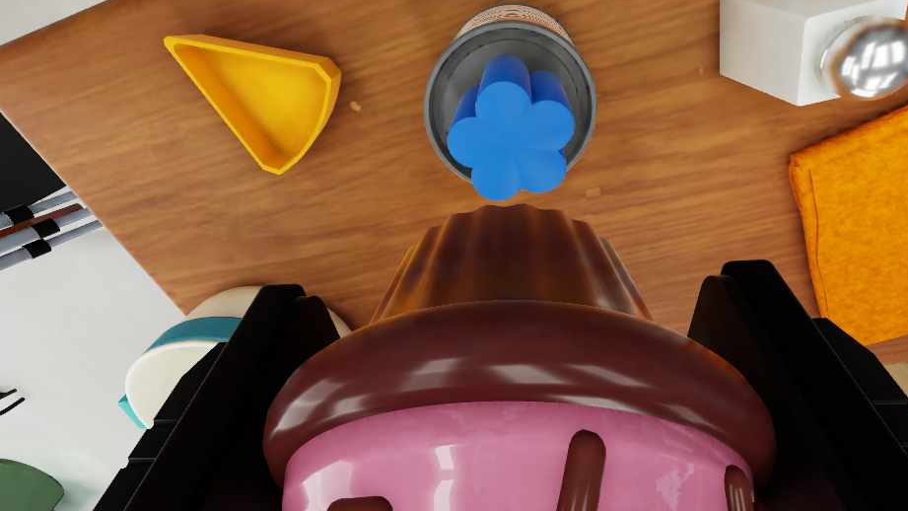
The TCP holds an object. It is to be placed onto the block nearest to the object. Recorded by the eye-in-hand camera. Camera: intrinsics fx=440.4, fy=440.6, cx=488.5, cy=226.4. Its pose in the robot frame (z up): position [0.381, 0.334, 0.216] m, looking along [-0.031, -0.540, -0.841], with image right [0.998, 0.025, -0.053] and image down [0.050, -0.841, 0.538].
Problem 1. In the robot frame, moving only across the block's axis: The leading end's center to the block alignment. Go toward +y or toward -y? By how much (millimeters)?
6.8 mm -y
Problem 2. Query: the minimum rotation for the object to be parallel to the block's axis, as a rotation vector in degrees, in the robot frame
[-10, -2, 0]
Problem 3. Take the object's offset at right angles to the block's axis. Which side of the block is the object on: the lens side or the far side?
the lens side
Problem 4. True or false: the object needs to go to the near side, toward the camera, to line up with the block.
False
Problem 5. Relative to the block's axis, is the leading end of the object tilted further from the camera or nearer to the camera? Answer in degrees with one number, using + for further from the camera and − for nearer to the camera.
-10
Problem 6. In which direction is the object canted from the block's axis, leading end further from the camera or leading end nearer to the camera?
nearer
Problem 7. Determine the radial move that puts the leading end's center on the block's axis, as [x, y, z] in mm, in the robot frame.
[-0.1, -6.8, 0.0]
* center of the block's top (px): (511, 146)
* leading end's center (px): (510, 282)
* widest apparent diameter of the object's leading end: 219 px
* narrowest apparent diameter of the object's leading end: 143 px
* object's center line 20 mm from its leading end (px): (512, 411)
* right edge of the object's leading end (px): (620, 283)
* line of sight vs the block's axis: 22 deg
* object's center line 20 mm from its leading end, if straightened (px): (508, 394)
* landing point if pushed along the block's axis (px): (513, 124)
